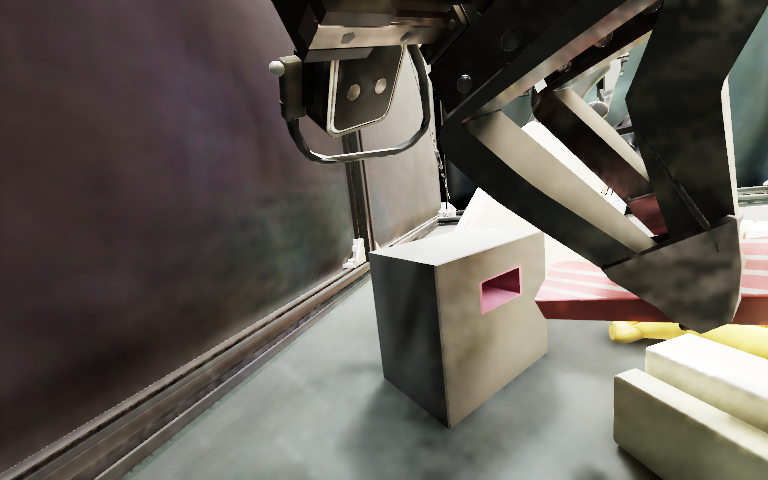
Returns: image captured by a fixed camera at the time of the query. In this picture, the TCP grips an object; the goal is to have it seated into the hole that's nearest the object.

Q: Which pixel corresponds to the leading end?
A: (548, 289)
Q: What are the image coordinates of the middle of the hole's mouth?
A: (502, 288)
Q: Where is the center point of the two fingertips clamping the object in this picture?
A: (707, 295)
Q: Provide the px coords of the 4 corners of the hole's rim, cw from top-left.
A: (481, 283), (519, 267), (520, 293), (483, 312)
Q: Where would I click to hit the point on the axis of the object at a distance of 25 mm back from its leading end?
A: (624, 285)
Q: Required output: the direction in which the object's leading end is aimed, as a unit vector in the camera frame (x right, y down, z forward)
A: [-0.55, 0.19, 0.81]
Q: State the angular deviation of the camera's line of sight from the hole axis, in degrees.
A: 58
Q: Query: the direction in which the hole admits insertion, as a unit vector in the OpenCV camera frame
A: [-0.57, -0.07, 0.82]
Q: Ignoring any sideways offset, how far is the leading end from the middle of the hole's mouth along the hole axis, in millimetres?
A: 21 mm
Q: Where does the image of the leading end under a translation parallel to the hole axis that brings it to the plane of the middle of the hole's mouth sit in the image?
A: (501, 280)
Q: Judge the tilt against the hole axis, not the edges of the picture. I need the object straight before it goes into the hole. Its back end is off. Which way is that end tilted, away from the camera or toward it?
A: Toward the camera.
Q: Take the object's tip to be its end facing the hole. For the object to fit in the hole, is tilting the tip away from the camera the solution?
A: No
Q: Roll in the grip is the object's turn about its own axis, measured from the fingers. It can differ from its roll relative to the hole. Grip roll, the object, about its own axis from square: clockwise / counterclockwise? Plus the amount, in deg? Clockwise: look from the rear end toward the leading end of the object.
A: 8° counterclockwise
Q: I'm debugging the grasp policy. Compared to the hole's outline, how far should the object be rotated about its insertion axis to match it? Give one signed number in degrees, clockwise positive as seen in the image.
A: 23°
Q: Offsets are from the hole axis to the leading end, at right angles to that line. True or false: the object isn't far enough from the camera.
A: True
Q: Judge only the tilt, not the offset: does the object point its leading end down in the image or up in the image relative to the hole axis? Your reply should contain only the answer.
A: Down
